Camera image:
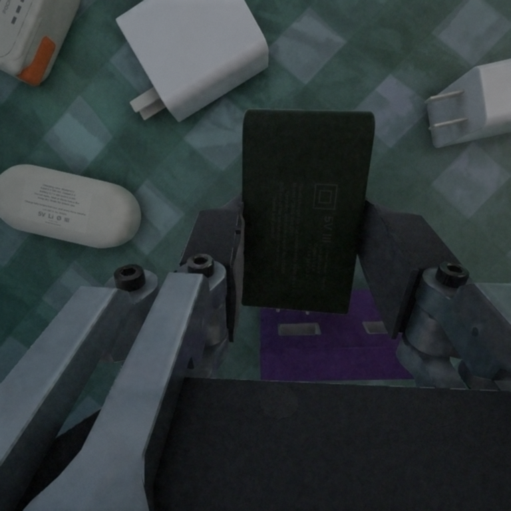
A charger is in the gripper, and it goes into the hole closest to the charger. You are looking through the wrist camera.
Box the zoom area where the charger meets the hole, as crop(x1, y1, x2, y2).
crop(190, 180, 370, 360)
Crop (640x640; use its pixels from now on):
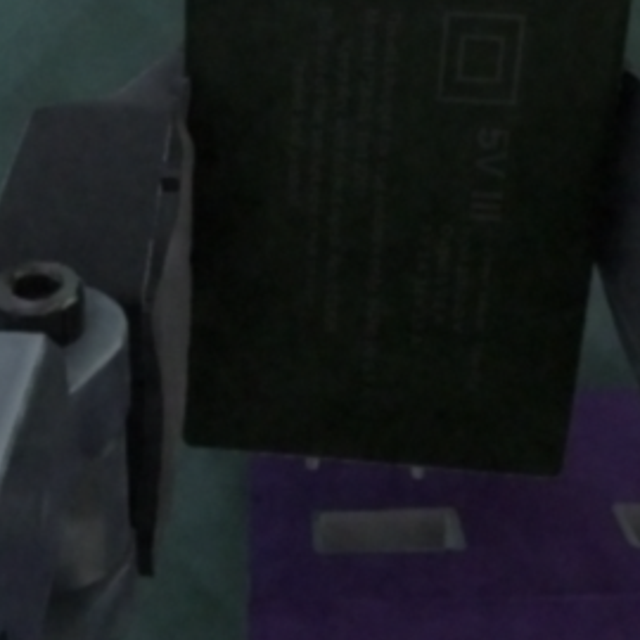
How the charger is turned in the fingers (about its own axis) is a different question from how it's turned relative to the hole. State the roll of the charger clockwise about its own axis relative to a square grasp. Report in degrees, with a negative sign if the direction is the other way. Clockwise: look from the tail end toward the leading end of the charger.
5
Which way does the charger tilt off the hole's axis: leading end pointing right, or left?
left
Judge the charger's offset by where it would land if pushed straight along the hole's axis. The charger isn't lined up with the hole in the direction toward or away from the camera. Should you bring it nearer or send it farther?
Nearer
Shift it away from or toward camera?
Toward
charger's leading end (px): (364, 462)
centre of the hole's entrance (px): (386, 529)
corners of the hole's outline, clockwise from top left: (319, 512), (446, 509), (456, 547), (323, 550)
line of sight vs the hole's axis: 56°
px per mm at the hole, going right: 8.2
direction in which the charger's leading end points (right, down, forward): [-0.02, 0.93, 0.38]
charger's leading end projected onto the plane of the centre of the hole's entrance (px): (364, 516)
